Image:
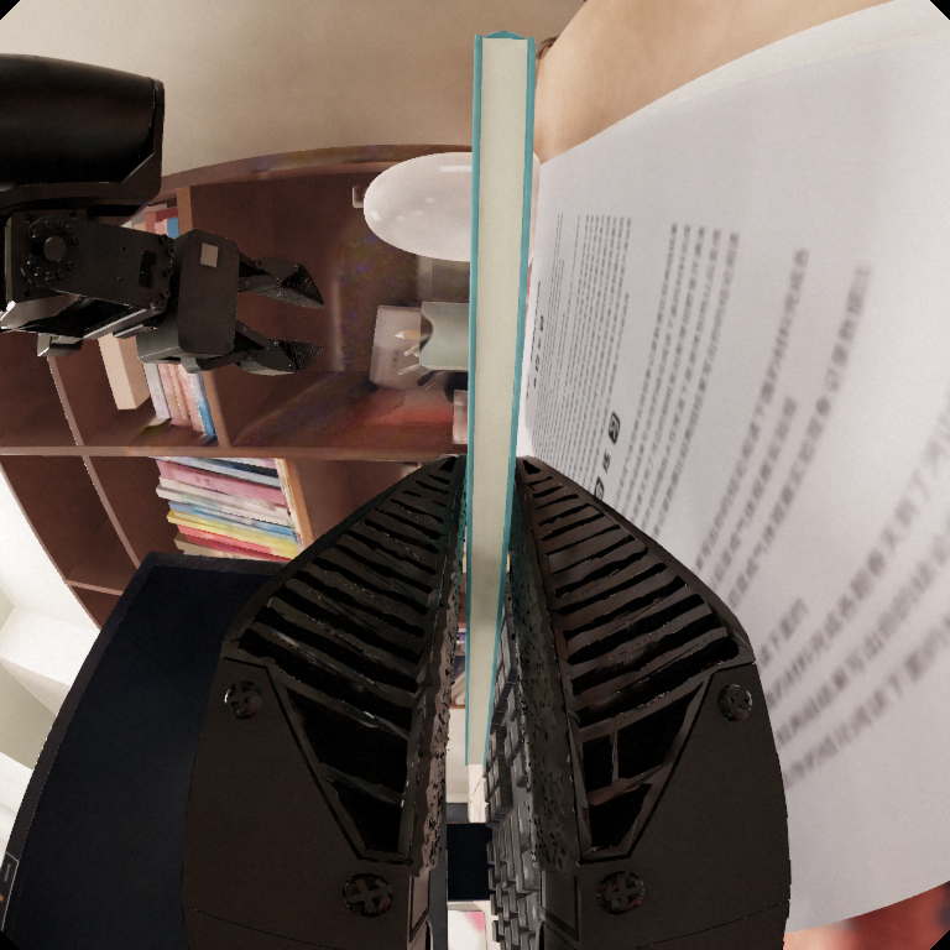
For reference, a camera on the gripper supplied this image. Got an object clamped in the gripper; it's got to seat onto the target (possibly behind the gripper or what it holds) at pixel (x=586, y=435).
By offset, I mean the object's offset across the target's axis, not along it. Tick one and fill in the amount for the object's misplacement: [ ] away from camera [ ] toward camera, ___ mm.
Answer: Away from camera, 12.6 mm
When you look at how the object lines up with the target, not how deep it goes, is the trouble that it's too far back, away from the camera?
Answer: Yes
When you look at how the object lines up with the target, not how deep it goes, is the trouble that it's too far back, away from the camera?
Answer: Yes
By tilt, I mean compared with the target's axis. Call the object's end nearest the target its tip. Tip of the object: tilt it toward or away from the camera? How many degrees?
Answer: Away, 3.4°
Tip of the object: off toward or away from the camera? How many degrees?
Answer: Toward, 3.4°
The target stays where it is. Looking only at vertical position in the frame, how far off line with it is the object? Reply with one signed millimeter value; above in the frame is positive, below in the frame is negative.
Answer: +22.3 mm
